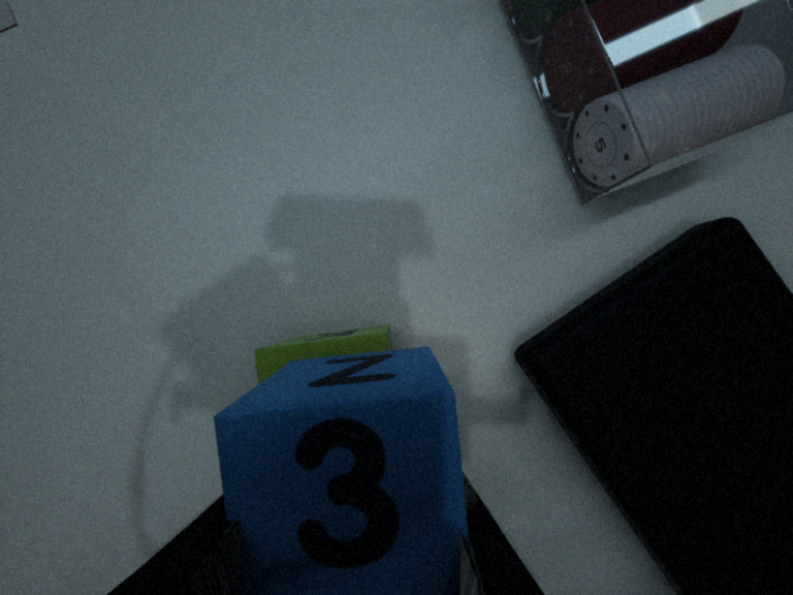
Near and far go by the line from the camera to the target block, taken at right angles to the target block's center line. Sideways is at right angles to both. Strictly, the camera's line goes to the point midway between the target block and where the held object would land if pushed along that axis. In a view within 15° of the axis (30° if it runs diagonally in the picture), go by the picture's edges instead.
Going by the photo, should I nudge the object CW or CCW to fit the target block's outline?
Nudge it 2° CCW.
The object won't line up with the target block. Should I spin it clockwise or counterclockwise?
Spin it 2° counterclockwise.
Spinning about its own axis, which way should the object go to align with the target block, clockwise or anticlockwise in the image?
It should go anticlockwise.
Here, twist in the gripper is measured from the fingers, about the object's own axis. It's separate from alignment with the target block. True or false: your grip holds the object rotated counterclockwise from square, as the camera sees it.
True
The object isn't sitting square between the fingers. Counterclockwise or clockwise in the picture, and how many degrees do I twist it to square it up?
Clockwise, 9°
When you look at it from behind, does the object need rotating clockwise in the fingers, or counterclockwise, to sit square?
clockwise
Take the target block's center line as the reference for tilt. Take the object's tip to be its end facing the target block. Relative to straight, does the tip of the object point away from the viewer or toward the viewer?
toward
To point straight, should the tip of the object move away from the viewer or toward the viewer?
away
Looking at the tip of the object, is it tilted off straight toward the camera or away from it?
Toward
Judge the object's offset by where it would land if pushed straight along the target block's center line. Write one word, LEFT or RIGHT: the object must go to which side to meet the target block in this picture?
LEFT
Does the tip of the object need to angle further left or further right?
Further right
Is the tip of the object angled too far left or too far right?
Too far left
